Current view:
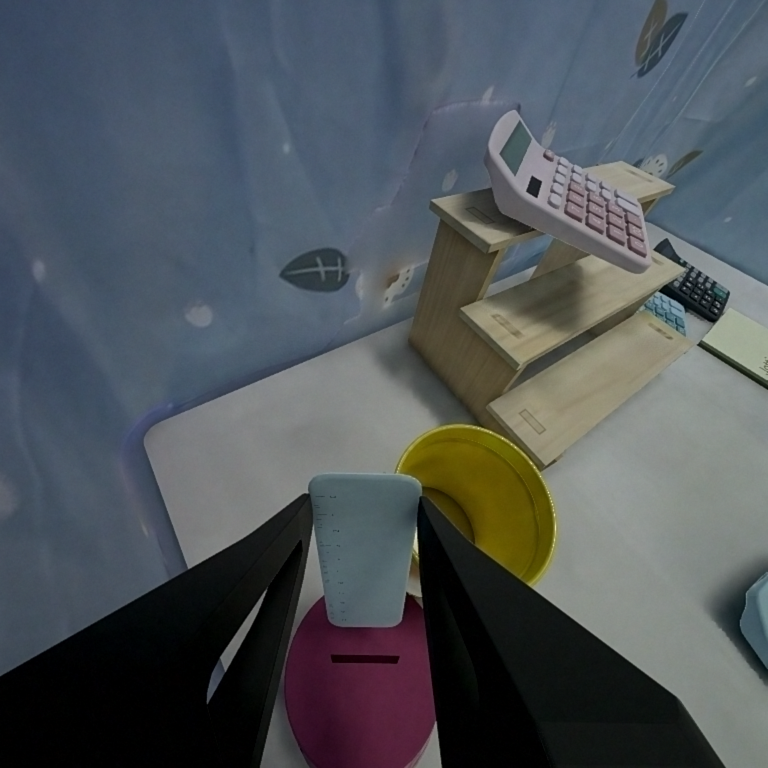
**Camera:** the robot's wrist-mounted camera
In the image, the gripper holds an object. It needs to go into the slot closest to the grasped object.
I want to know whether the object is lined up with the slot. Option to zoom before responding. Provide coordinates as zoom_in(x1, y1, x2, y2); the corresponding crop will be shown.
zoom_in(190, 400, 490, 700)
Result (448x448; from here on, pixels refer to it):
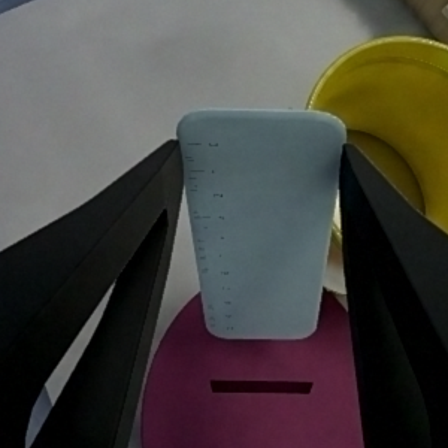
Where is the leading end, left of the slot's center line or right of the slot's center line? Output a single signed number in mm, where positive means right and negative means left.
0.6
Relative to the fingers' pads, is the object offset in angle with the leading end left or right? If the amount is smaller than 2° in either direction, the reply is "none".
none
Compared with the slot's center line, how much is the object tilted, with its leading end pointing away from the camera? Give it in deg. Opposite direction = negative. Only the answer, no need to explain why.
3.3
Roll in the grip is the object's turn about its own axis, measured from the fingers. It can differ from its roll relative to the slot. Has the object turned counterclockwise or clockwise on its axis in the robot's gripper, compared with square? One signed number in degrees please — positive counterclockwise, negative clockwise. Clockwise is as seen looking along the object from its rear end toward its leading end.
0.5
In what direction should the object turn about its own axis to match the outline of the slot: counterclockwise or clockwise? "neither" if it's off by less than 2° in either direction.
neither
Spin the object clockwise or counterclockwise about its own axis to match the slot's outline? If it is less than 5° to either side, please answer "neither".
neither
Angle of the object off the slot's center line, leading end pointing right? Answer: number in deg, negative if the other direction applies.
-0.7
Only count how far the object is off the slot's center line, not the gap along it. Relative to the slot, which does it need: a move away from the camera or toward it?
toward
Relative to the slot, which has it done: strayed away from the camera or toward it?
away
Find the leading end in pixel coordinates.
[261, 337]
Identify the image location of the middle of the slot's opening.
[261, 387]
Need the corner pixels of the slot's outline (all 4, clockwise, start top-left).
[209, 379], [312, 381], [312, 394], [208, 392]
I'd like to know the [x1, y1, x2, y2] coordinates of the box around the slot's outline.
[208, 379, 312, 394]
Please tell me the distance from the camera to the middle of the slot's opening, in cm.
24.1 cm
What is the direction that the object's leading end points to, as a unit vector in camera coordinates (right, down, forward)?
[-0.03, 0.83, 0.56]
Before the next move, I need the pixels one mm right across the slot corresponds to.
2.6
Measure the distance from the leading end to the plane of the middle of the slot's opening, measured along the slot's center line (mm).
33.1 mm
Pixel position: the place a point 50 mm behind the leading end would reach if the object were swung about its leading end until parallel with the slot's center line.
[258, 260]
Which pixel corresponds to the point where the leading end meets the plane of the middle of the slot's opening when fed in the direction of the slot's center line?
[262, 377]
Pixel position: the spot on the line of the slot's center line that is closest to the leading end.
[259, 347]
